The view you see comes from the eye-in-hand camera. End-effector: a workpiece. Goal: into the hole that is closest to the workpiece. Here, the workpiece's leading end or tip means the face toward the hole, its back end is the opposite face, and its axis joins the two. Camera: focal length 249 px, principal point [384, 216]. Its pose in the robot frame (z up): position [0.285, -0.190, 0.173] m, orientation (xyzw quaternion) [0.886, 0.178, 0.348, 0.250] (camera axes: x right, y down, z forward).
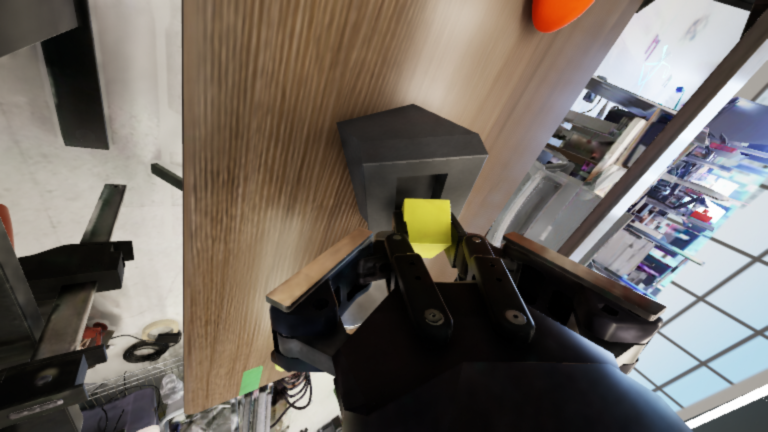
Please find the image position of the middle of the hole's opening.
[417, 203]
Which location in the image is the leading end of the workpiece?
[419, 213]
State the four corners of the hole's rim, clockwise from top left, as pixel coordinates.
[397, 177], [448, 173], [432, 223], [393, 227]
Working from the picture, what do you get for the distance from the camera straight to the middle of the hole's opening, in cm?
19.5 cm
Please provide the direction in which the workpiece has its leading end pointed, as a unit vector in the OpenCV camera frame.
[0.02, -0.95, 0.31]
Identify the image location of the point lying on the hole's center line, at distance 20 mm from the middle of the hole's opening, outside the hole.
[422, 225]
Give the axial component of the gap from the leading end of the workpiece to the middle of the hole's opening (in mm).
10.1 mm
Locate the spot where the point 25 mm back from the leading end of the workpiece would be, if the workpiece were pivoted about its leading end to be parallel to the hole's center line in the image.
[426, 243]
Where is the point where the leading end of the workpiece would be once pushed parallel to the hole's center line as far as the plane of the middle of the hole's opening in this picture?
[417, 202]
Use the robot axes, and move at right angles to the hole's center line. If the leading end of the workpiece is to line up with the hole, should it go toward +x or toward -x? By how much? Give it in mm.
+x, 1.3 mm
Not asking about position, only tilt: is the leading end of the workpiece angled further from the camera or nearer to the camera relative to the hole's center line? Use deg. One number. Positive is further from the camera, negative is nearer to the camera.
-13
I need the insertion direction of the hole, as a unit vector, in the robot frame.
[0.19, 0.45, -0.87]
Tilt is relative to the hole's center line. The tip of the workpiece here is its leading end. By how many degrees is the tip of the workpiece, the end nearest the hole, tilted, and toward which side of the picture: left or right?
11° to the right
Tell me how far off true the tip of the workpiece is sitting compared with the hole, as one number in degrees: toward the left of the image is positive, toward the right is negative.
-11°
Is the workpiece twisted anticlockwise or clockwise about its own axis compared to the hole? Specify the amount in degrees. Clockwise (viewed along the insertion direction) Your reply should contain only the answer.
0°
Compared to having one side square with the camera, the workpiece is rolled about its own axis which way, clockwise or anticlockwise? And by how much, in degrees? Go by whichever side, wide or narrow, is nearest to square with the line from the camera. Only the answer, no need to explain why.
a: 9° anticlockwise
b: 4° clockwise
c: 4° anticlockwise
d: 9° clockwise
d
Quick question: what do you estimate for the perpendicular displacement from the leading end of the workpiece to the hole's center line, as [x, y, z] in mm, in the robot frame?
[1.3, -1.3, -0.4]
